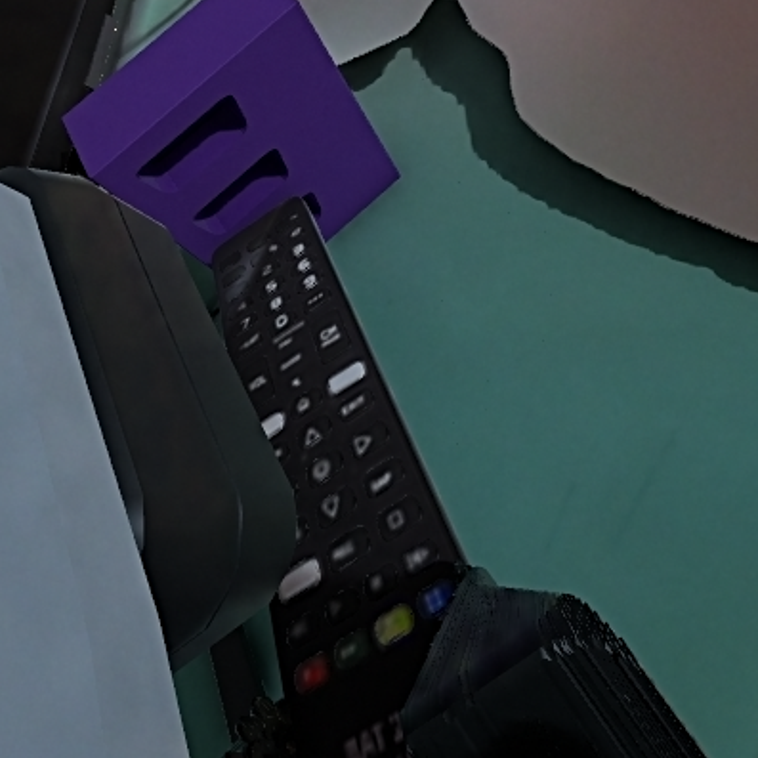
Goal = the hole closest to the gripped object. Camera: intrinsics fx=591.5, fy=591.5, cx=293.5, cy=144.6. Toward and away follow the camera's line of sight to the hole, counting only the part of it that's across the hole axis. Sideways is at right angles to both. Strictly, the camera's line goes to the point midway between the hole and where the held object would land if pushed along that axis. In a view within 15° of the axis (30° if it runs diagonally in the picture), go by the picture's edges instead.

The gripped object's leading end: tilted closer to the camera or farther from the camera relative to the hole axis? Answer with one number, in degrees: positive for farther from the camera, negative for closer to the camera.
15
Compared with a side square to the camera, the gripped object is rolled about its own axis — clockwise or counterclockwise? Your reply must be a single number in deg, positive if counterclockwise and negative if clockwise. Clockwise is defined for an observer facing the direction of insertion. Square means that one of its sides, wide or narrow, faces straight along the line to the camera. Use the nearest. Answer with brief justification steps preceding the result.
Across its leading end, its midline runs from [225, 261] to [304, 206]
Square to the camera, that would run from [217, 249] to [311, 219]
So it's rolled about 20° counterclockwise
Answer: 20
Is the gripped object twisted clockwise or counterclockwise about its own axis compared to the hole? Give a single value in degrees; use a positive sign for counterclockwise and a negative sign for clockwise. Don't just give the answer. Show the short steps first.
Across its leading end, its midline runs from [225, 261] to [304, 206]
Matched to the hole, that would run from [225, 261] to [304, 206]
So it's rolled about 0°
Answer: 0
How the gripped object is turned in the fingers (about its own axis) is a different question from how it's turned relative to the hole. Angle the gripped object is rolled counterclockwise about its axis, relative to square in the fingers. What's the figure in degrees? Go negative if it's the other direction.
-1
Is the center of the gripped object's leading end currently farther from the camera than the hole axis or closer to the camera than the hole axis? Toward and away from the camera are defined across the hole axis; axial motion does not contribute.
Farther
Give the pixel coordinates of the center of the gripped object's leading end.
[264, 234]
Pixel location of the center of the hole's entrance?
[244, 195]
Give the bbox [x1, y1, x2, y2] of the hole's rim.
[192, 149, 287, 234]
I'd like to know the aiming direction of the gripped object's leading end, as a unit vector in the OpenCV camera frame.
[-0.22, -0.45, 0.86]
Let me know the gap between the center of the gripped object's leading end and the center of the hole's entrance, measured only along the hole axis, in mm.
15.2
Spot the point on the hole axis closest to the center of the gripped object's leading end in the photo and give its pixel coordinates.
[260, 216]
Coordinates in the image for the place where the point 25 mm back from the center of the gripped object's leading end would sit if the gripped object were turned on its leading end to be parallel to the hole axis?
[294, 274]
